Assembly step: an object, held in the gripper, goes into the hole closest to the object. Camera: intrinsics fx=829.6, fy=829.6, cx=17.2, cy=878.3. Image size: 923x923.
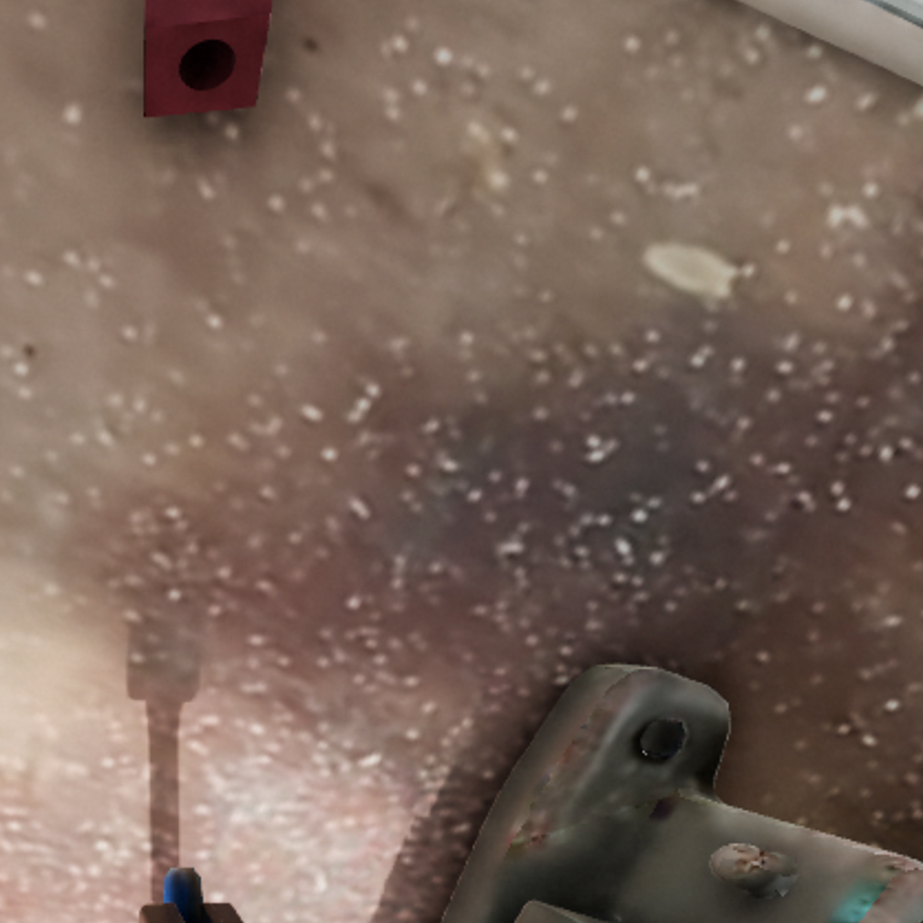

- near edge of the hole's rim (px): (207,39)
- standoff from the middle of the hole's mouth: 156.1 mm
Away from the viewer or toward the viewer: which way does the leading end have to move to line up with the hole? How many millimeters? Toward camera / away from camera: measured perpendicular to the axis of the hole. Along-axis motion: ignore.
away, 0.1 mm
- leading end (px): (182,867)
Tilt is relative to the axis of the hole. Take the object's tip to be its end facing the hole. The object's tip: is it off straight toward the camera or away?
Away, by 5.8°.
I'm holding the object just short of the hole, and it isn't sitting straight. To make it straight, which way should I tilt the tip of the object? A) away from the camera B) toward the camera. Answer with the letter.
B
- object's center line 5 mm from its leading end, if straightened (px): (181,892)
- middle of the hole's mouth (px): (207,65)
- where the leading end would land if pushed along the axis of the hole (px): (206,65)
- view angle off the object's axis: 86.3°
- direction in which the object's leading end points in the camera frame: [-0.02, -1.00, 0.06]
